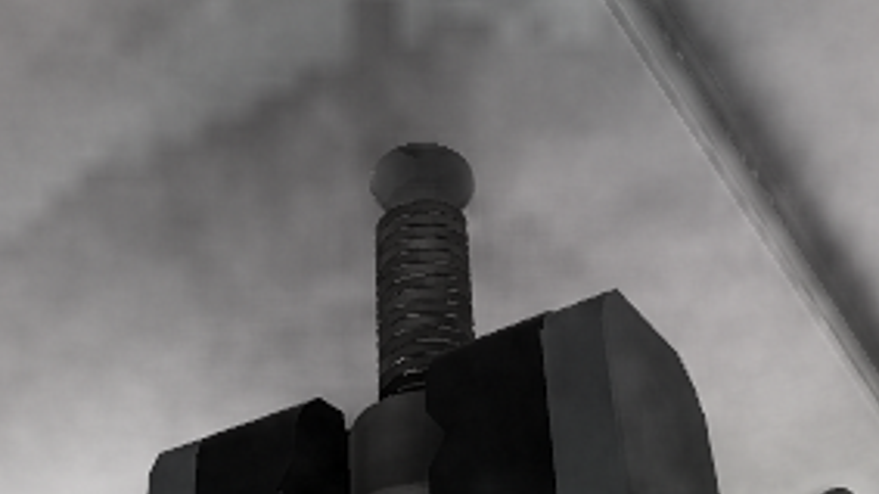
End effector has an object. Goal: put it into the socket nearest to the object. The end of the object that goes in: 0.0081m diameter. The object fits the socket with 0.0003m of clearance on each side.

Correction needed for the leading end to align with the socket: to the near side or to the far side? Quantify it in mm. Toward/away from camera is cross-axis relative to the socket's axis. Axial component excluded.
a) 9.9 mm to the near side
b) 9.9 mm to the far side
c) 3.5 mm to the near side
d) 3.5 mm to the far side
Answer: c

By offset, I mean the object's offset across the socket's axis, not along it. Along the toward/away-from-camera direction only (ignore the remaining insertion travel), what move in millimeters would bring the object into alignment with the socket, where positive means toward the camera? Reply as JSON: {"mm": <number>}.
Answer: {"mm": 3.5}

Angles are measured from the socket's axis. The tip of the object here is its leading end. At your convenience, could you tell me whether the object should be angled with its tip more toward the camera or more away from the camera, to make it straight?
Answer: Away

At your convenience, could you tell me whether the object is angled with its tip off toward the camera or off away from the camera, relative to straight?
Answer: Toward

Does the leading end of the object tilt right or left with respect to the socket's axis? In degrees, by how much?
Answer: Left, 3.0°

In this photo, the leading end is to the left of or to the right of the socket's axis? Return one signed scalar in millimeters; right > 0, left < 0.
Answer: -0.1

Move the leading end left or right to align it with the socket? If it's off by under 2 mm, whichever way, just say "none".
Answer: none

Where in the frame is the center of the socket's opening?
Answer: [422, 184]

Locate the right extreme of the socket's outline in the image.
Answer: [474, 185]

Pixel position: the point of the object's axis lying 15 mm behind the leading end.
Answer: [427, 371]

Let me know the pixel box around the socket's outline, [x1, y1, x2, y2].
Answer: [371, 144, 473, 222]

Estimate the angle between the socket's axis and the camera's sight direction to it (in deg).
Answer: 40.2°

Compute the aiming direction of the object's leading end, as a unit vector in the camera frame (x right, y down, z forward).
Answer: [-0.04, -0.81, 0.58]

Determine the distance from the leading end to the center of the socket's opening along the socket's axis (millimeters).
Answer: 1.4 mm

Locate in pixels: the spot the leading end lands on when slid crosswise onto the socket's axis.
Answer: [422, 195]

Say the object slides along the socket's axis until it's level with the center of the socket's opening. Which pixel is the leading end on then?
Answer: [421, 214]
